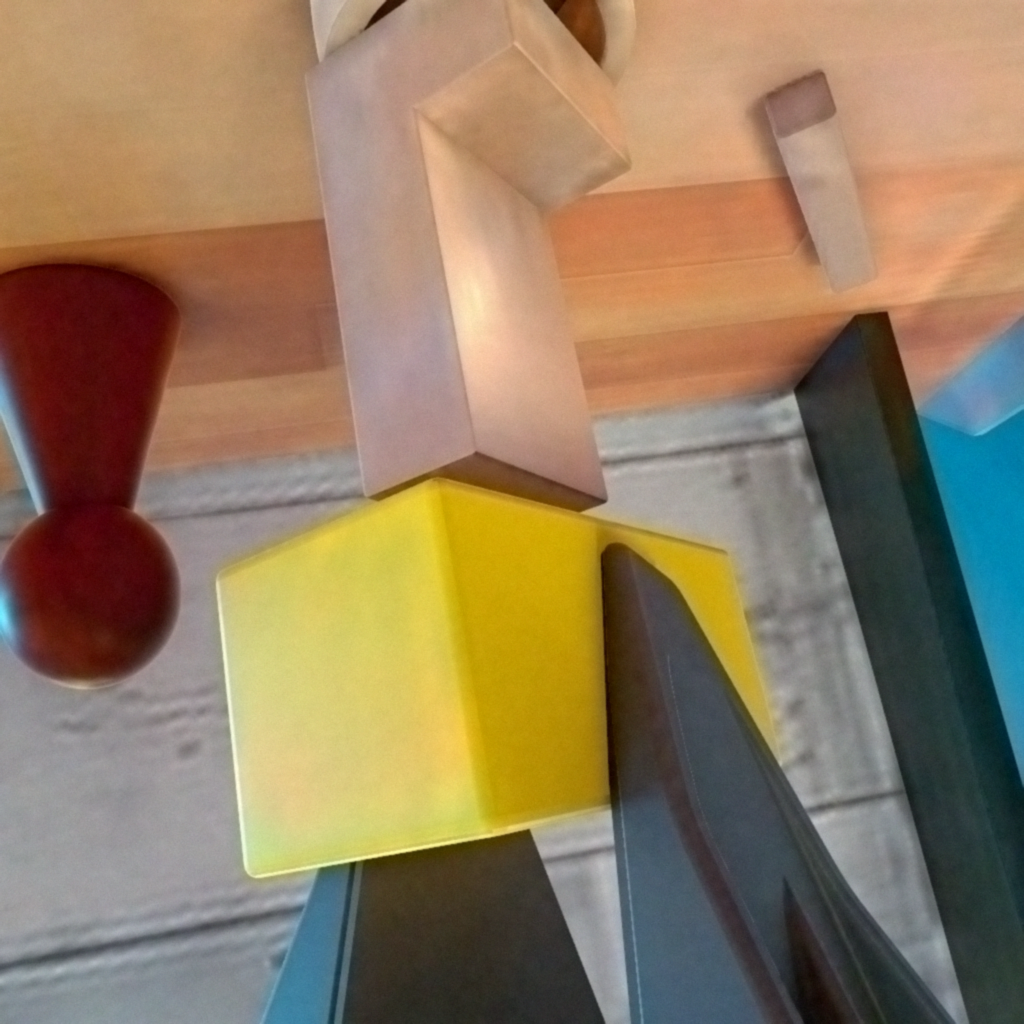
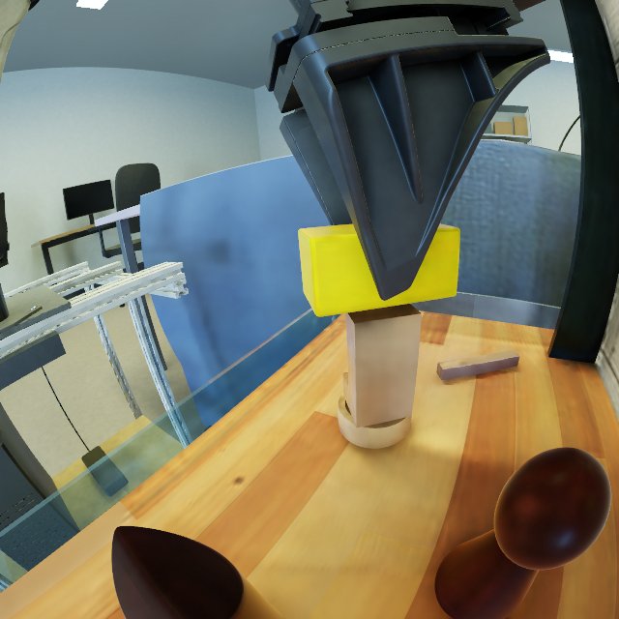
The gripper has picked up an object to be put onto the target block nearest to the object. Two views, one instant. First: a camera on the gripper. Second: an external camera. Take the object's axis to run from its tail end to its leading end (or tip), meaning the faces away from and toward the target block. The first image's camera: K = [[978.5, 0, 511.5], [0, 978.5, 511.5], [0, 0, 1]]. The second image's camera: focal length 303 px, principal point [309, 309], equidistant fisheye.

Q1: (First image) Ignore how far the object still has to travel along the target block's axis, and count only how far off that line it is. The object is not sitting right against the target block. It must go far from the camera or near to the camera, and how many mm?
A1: Far from the camera, by 1.5 mm.

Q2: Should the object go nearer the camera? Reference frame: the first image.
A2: No
